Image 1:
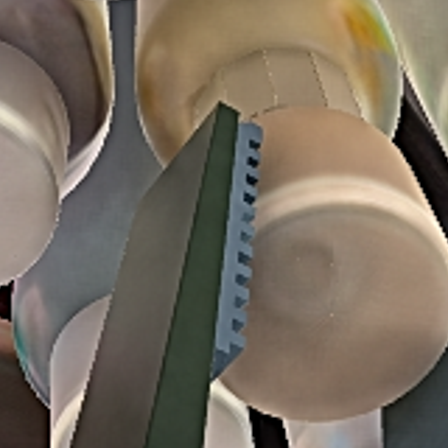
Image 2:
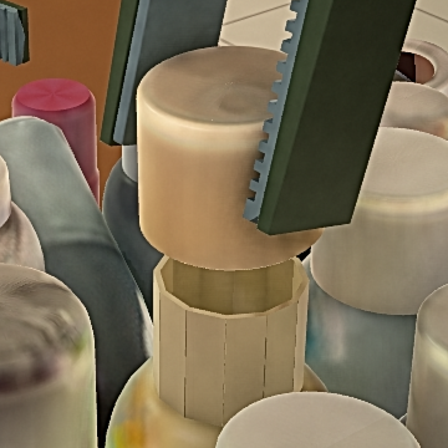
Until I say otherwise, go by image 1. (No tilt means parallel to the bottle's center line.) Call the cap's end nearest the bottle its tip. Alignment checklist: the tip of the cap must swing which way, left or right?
right

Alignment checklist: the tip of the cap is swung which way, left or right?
left

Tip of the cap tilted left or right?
Left

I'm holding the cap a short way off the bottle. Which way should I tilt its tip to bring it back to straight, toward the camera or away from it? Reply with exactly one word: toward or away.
toward

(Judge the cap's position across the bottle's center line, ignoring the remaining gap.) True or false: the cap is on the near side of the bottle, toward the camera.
True

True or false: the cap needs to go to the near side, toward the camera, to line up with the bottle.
False
